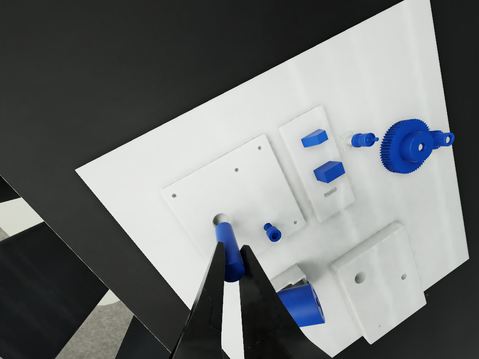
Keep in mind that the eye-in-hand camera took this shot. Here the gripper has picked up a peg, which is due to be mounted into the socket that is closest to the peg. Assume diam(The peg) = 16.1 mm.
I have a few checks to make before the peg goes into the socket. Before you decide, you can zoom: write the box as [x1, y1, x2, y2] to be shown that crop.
[170, 190, 270, 290]
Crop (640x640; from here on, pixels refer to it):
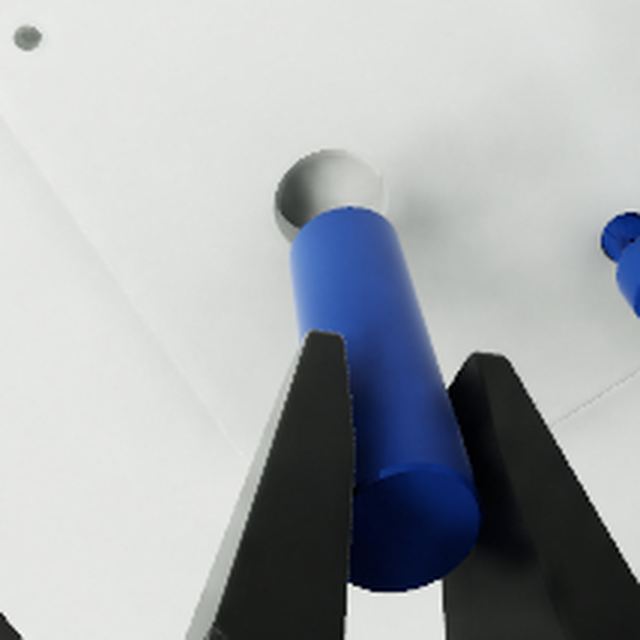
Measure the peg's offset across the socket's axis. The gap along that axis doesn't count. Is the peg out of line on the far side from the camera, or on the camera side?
On the far side from the camera, 2 mm.
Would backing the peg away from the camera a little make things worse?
Yes
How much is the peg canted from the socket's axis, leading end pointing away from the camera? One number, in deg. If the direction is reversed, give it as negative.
-6
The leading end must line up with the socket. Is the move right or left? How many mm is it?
0 mm
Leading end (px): [345, 254]
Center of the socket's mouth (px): [331, 203]
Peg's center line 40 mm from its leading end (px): [391, 464]
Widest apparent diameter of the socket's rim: 114 px
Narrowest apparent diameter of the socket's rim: 103 px
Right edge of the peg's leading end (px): [399, 240]
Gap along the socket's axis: 12 mm
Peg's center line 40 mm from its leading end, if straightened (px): [385, 431]
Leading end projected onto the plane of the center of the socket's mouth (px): [336, 217]
